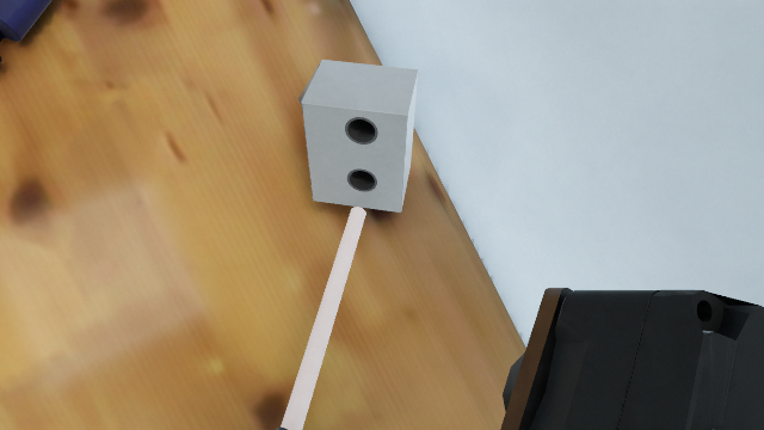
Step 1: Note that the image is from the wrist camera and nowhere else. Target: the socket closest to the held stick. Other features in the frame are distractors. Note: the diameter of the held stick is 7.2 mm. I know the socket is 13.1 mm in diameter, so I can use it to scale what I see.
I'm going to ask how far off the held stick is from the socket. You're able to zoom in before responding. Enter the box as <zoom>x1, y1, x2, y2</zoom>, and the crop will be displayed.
<zoom>310, 120, 450, 260</zoom>
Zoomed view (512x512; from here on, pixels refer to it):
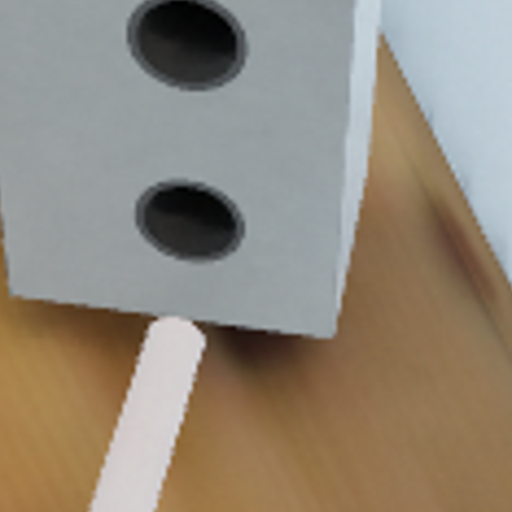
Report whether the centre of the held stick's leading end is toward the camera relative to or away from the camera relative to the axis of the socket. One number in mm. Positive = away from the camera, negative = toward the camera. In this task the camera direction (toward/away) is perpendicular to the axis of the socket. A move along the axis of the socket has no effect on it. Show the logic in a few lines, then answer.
Leading end at (177, 334), socket at (189, 222)
Gap along the axis ≈ 27.6 mm
Pushed straight in, it lands at (217, 191)
Its miss has a component of 37.4 px toward the camera
Scale that way ≈ 5.21 px/mm
Offset = 37.4 / 5.21 = 7.2 mm
Final answer: -7.2
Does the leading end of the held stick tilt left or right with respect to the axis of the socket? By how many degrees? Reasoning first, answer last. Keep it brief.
Leading end at (177, 334)
20 mm back along its center line: (138, 457)
If it were straight, that would be at (143, 453)
The difference has a component of 3.7 px left
At about 8.39 px/mm, that's 3.7 / 8.39 = 0.4 mm
Its tail end leans asin(0.4 / 20) = 1° that way, so its leading end points right
Final answer: right, 1°
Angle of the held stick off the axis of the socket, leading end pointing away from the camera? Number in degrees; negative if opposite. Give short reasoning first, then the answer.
If it were straight, the held stick would be seen about 48° from end-on
It's seen about 51° from end-on
Its tail end leans 51 - 48 = 3° away from the camera, so its leading end points toward the camera
Final answer: -3
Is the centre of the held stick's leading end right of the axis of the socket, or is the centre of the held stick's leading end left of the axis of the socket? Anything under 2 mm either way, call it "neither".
right
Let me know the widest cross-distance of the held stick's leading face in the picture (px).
57 px
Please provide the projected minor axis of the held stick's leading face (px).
35 px
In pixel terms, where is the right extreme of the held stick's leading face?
(204, 342)
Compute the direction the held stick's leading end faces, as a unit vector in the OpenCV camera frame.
[0.20, -0.75, 0.64]
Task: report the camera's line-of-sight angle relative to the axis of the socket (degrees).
44°
